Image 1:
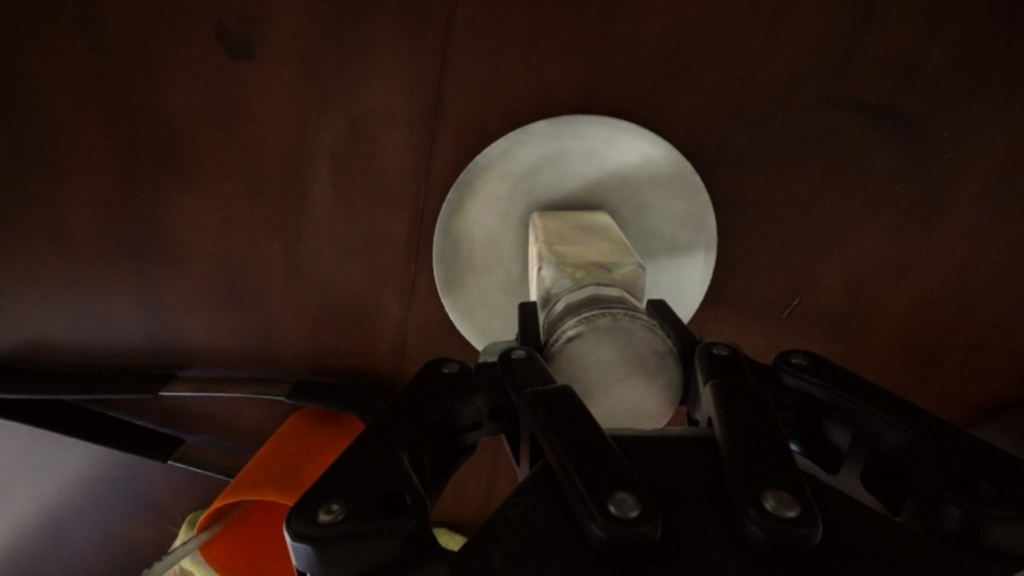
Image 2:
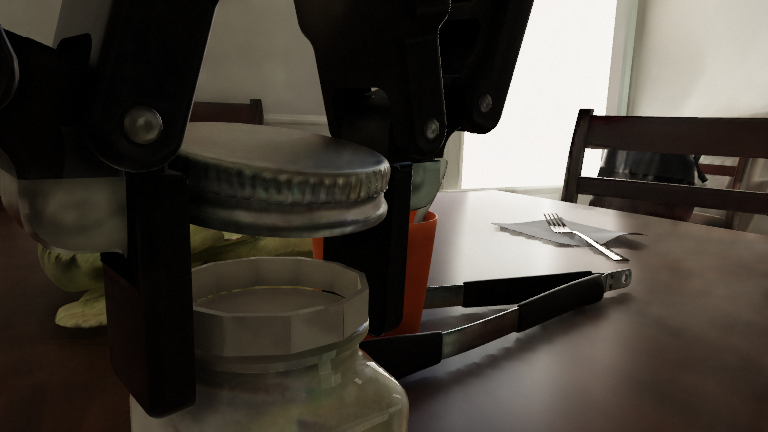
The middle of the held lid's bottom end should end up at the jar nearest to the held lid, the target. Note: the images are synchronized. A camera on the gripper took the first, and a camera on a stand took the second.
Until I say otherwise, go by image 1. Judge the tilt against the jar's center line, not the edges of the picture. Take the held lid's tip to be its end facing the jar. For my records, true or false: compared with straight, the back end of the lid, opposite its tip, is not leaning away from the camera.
True

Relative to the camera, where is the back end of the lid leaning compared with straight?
Toward the camera

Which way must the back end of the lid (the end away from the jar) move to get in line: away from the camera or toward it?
Away from the camera

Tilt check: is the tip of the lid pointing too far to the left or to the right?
left

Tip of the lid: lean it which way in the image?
Right

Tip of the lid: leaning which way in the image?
Left
